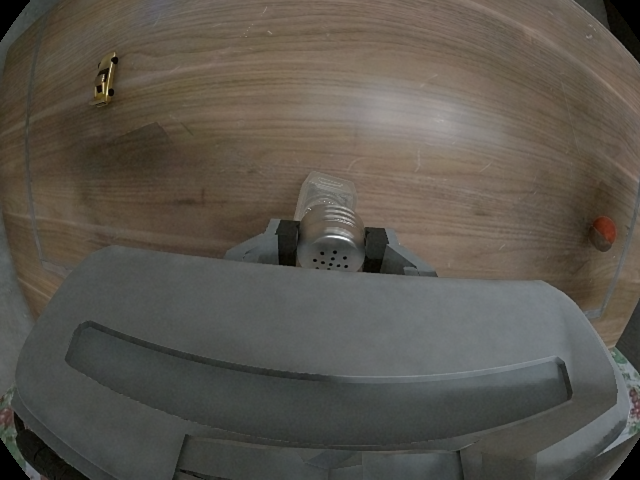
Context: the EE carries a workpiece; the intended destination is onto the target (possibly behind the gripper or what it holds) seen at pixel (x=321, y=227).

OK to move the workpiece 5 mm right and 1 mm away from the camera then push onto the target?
No. That move goes the wrong way. Tilt the workpiece's tail end 22° toward the camera, pivoting on its leading end. Move the workpiece 5 mm left and 1 mm away from the camera. Then guide it straight on.

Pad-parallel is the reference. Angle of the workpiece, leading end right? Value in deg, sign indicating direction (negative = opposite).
-1
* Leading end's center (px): [331, 231]
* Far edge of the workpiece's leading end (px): [328, 254]
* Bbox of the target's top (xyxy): [294, 199, 349, 253]
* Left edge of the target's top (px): [293, 224]
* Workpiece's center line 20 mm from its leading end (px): [330, 260]
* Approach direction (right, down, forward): [0.06, -0.33, 0.94]
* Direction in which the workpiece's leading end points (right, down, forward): [0.06, -0.66, 0.75]
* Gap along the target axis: 9 mm
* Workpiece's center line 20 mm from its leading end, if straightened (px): [331, 245]
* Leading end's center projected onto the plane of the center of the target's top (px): [332, 226]
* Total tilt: 22°
